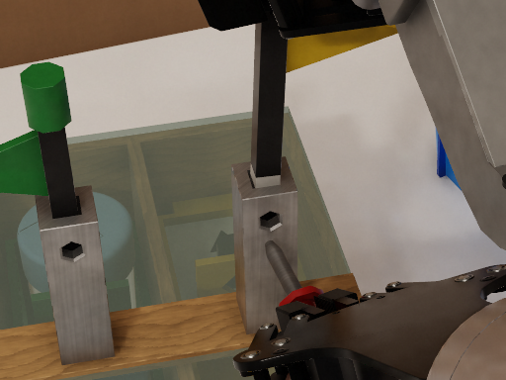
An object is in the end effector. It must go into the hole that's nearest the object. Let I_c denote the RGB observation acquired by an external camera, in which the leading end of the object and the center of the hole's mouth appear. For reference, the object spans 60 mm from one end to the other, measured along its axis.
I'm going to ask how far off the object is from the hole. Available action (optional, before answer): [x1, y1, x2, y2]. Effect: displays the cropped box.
[220, 190, 330, 300]
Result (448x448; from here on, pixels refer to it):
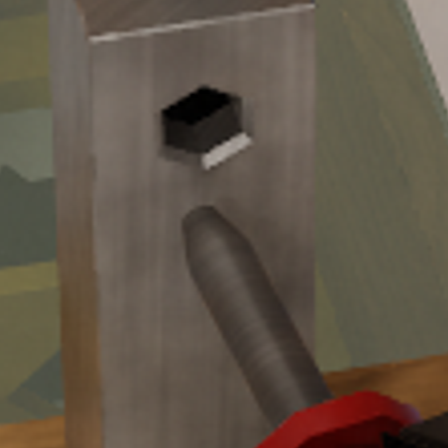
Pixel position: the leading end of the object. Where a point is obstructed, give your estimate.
[197, 216]
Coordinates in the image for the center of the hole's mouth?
[204, 126]
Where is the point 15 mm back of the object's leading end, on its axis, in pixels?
[266, 346]
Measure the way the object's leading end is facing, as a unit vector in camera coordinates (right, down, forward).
[-0.38, -0.72, 0.58]
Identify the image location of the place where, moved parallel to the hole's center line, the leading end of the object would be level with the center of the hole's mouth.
[186, 180]
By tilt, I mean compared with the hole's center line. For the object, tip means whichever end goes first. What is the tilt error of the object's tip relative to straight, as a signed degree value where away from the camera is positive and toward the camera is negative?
-12.2°
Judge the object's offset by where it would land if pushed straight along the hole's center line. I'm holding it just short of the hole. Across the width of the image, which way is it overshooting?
To the left.
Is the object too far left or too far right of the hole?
left
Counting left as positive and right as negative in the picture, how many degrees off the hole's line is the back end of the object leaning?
-8.4°
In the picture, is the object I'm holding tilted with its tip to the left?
Yes
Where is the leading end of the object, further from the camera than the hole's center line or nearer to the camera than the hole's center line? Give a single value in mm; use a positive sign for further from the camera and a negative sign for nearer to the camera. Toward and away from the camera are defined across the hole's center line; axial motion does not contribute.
+5.5
